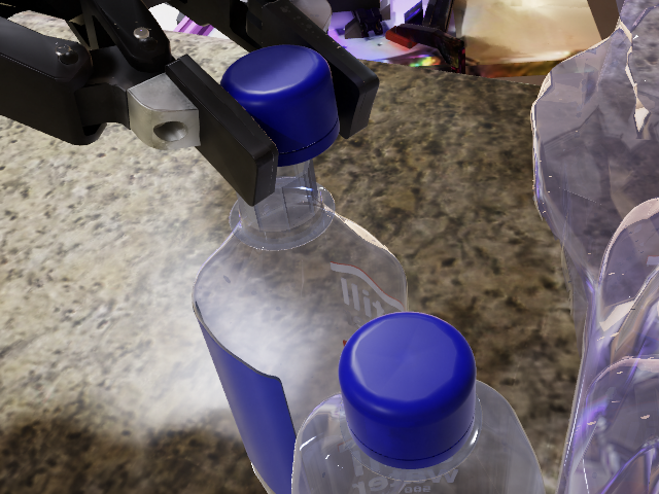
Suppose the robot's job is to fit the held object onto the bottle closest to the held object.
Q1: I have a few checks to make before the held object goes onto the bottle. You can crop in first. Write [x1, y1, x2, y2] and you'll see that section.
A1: [170, 0, 390, 220]
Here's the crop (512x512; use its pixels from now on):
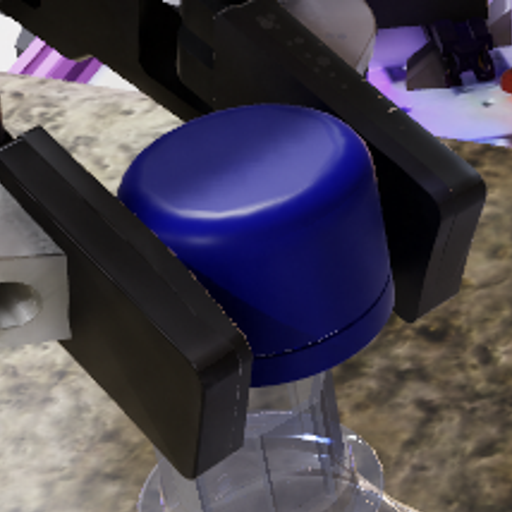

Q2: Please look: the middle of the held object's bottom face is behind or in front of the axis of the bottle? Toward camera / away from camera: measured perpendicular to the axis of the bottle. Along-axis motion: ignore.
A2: in front

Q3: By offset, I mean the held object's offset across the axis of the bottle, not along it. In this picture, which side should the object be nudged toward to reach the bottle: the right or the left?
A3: It should be nudged toward the left.

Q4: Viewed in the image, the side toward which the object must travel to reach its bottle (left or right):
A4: Left

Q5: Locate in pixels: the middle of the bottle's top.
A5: (235, 379)

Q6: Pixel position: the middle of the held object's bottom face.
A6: (272, 312)

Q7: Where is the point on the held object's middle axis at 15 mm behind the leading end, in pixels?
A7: (247, 202)

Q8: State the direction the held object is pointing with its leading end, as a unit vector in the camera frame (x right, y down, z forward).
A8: [0.15, 0.71, 0.68]

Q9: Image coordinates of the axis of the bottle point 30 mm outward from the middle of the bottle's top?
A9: (189, 168)

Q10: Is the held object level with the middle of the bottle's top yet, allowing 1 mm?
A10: no

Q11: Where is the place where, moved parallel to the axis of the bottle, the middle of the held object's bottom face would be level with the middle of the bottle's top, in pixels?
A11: (287, 388)

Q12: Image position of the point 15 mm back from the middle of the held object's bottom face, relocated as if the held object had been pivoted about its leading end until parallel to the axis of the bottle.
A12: (251, 202)
